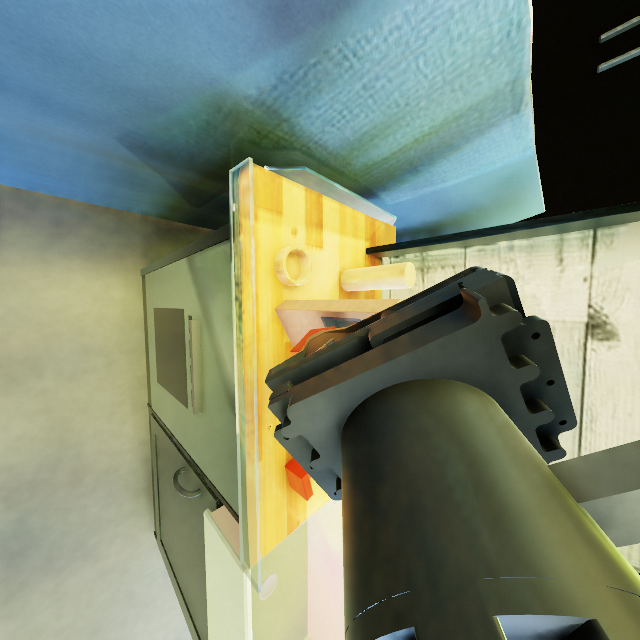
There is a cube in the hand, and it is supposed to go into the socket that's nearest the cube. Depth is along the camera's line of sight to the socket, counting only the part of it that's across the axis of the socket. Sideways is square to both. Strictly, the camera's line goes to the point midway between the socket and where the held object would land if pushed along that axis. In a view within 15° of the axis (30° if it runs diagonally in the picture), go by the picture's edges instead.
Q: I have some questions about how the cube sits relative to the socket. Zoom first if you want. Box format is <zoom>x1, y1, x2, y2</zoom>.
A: <zoom>300, 270, 400, 370</zoom>
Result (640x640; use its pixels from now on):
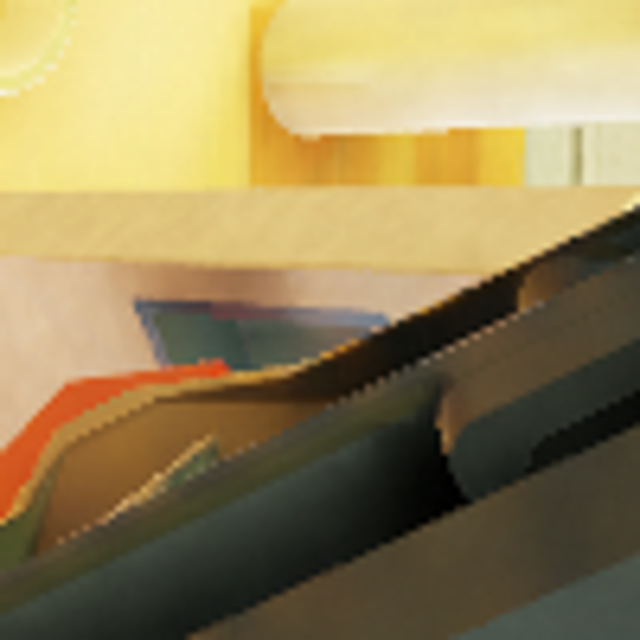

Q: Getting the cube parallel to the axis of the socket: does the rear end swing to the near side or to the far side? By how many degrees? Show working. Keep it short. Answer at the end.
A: If it were straight, the cube would be seen about 56° from end-on
It's seen about 59° from end-on
Its rear end leans 59 - 56 = 3° to the far side, so its leading end points to the near side
Answer: 3° to the near side

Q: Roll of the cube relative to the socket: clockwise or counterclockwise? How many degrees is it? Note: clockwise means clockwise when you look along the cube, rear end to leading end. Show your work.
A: Across its leading end, its midline runs from (141, 368) to (258, 540)
Matched to the socket, that would run from (158, 368) to (242, 538)
So it's rolled about 12° counterclockwise
Answer: 12° counterclockwise

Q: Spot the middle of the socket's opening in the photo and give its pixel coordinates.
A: (295, 427)

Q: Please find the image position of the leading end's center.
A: (201, 456)

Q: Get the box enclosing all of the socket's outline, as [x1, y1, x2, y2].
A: [149, 312, 449, 548]

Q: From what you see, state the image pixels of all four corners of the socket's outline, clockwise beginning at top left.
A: (149, 312), (373, 328), (449, 548), (230, 509)

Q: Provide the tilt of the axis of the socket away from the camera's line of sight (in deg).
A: 53

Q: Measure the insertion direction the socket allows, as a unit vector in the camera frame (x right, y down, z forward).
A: [0.60, -0.55, 0.58]

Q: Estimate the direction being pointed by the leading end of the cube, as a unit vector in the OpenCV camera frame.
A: [0.58, -0.61, 0.54]

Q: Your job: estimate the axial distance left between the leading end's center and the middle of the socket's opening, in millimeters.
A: 11.5

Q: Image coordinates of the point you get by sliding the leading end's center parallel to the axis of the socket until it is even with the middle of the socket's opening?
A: (251, 404)

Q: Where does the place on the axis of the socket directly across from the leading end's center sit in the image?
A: (246, 481)
